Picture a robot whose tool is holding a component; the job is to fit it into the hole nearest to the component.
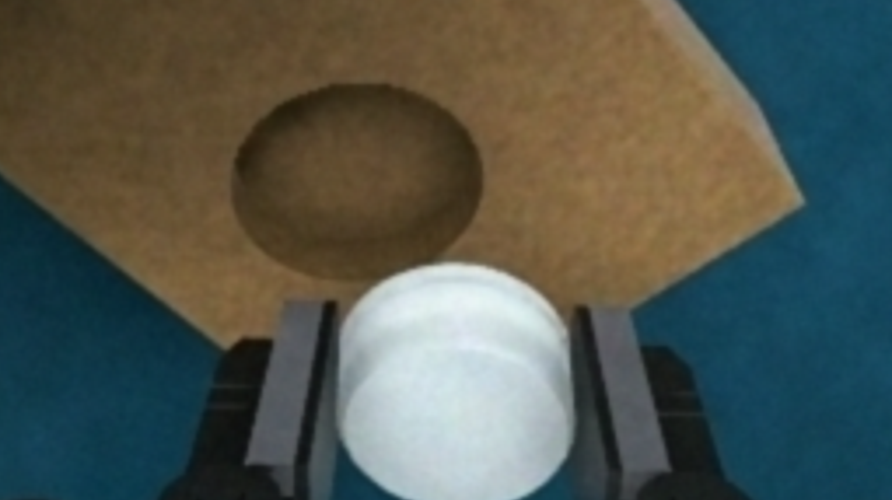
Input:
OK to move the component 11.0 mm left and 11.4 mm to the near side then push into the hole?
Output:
Not yet. Swing the component's tail end 5.1° right and 4.1° to the far side, pivoting on its leading end. Then make that move, and slide it straight in.
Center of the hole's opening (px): [358, 187]
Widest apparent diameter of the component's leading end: 232 px
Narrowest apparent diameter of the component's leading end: 178 px
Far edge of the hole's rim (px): [368, 282]
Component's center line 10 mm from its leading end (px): [453, 404]
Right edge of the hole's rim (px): [483, 175]
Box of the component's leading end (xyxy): [337, 259, 569, 437]
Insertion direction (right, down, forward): [-0.11, -0.55, 0.83]
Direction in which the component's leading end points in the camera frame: [-0.01, -0.50, 0.87]
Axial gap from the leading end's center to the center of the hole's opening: 22.9 mm
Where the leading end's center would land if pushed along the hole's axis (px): [439, 241]
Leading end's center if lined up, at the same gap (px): [363, 296]
